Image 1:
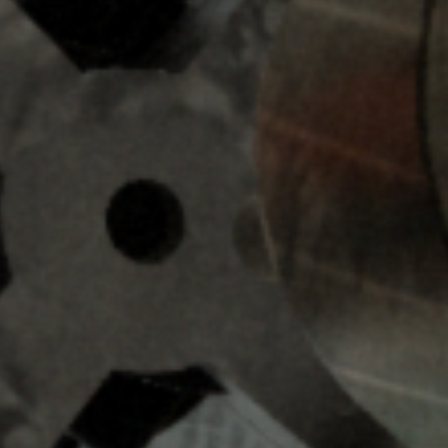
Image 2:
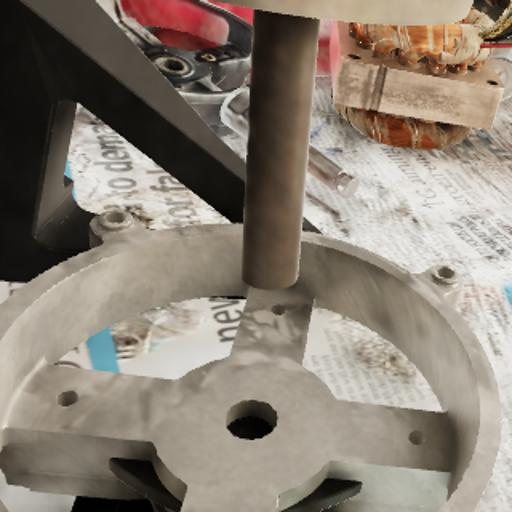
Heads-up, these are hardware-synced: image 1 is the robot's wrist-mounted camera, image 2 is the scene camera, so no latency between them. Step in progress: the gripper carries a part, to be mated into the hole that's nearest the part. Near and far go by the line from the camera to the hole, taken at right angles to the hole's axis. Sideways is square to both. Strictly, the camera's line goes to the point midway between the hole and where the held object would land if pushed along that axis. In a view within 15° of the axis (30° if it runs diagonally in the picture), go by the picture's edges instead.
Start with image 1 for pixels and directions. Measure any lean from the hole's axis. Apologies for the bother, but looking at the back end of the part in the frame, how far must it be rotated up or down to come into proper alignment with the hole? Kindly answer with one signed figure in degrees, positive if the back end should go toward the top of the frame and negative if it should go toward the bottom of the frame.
-8°
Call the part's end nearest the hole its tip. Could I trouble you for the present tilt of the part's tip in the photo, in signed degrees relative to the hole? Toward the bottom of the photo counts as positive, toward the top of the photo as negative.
+8°
